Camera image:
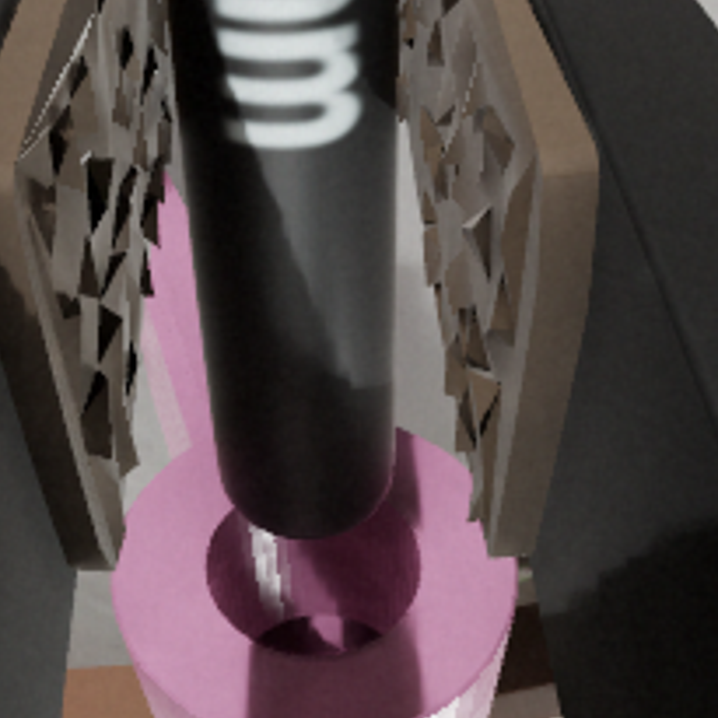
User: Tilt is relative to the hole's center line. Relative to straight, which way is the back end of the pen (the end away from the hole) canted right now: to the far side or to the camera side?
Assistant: Far side
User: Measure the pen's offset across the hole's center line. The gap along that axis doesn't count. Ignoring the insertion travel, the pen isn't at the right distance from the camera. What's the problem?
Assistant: It's too far from the camera.
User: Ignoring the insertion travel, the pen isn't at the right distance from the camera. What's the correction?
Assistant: Bring it closer to the camera.
